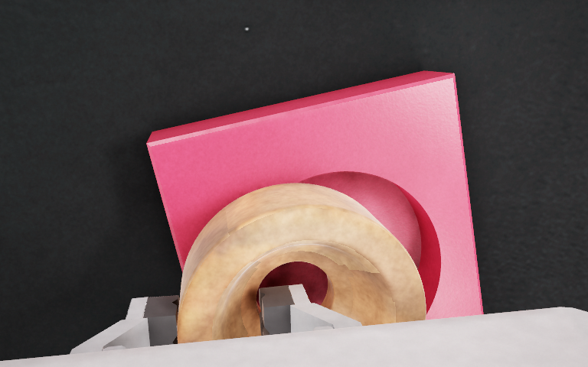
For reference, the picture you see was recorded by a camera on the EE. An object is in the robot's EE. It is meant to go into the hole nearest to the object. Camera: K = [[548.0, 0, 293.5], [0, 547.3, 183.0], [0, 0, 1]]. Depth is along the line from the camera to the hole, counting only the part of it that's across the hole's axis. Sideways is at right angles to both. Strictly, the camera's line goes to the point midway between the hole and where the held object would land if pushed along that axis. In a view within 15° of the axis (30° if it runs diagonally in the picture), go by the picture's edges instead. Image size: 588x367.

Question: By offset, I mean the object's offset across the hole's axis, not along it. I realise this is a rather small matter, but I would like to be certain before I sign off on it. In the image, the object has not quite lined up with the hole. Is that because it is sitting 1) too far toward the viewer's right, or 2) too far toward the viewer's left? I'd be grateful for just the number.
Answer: 2

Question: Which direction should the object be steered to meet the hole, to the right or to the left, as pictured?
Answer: It should be steered to the right.
